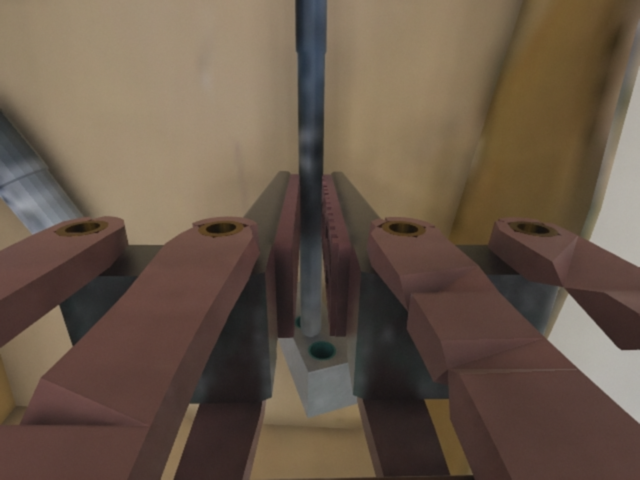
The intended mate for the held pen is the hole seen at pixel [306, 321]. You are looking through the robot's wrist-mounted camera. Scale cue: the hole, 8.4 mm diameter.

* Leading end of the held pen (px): (310, 331)
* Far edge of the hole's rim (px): (307, 315)
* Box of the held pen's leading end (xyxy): [300, 325, 321, 338]
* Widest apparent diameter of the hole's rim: 21 px
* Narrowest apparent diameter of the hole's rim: 13 px
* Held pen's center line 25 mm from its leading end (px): (310, 273)
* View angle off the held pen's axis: 53°
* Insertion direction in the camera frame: [-0.02, 0.92, 0.39]
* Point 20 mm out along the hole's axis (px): (307, 277)
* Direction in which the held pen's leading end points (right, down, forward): [-0.01, 0.92, 0.38]
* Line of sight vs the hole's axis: 54°
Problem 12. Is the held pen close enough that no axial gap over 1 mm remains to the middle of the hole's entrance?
Yes
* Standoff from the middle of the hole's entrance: 1 mm
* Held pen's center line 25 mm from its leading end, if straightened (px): (311, 273)
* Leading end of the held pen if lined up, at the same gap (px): (306, 320)
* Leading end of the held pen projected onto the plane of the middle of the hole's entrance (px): (310, 332)
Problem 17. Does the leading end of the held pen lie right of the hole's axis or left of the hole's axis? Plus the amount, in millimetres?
2 mm right
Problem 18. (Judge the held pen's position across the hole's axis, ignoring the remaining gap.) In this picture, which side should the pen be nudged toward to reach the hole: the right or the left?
It should be nudged toward the left.
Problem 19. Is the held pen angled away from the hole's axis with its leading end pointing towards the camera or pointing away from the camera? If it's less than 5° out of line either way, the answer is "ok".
ok
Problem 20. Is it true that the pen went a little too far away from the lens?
No
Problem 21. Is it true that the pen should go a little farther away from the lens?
Yes
